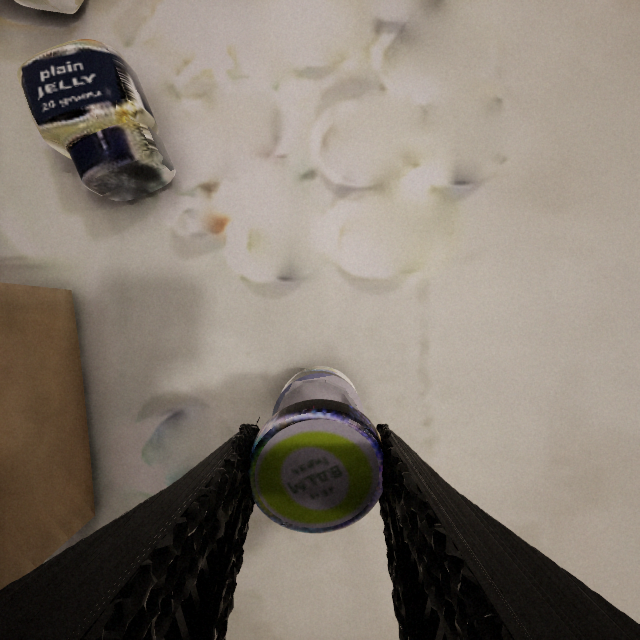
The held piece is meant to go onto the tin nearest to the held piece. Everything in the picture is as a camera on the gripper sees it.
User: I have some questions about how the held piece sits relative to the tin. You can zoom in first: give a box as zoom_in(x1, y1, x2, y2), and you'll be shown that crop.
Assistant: zoom_in(190, 330, 450, 590)
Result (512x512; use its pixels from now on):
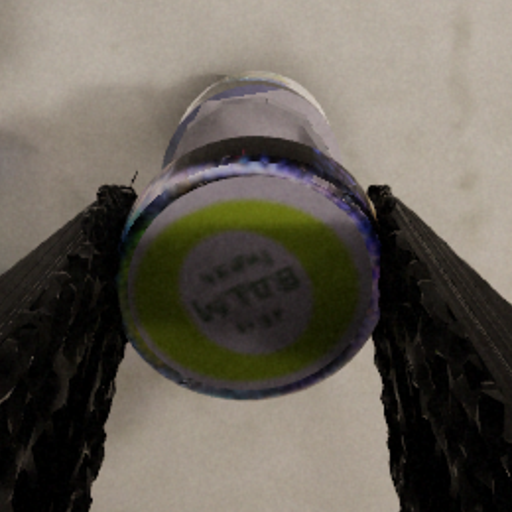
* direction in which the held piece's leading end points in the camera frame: [0.02, -0.21, 0.98]
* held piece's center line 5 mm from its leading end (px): (248, 280)

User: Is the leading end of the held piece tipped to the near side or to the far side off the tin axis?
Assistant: near side
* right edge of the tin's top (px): (337, 189)
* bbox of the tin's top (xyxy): [166, 102, 335, 270]
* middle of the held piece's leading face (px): (249, 256)
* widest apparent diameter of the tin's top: 172 px
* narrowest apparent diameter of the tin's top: 167 px
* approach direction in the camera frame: [0.00, -0.02, 1.00]
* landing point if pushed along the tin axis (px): (251, 188)

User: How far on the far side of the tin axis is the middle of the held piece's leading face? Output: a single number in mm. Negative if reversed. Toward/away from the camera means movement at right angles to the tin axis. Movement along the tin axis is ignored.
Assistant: 0.3

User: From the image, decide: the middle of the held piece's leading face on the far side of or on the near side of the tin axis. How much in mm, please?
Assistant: 0.3 mm to the far side

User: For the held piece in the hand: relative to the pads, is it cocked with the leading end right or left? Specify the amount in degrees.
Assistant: 0°

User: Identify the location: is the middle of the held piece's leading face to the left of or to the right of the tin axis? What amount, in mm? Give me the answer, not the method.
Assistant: 0.1 mm right
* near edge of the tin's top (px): (253, 100)
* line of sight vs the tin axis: 21°
